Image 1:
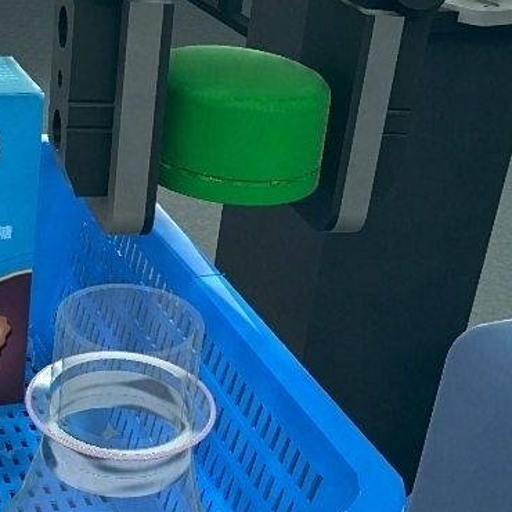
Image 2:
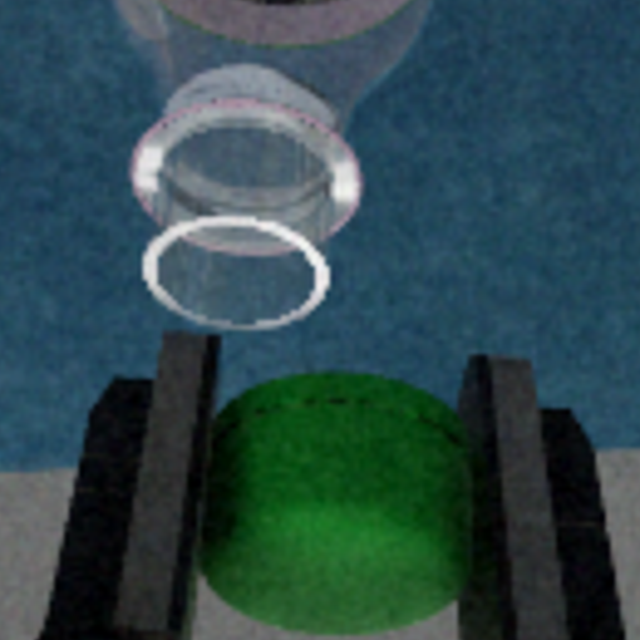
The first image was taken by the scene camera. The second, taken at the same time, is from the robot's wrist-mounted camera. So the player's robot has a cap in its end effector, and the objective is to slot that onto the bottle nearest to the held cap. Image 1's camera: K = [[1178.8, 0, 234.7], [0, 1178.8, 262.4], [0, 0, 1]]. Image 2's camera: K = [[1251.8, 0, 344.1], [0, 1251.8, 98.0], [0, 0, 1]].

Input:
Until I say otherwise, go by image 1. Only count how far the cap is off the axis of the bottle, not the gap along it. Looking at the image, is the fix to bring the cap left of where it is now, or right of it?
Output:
The fix is to bring it left.

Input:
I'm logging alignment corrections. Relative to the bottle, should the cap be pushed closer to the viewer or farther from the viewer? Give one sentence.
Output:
It should be pushed closer to the viewer.

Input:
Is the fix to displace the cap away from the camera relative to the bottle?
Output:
No
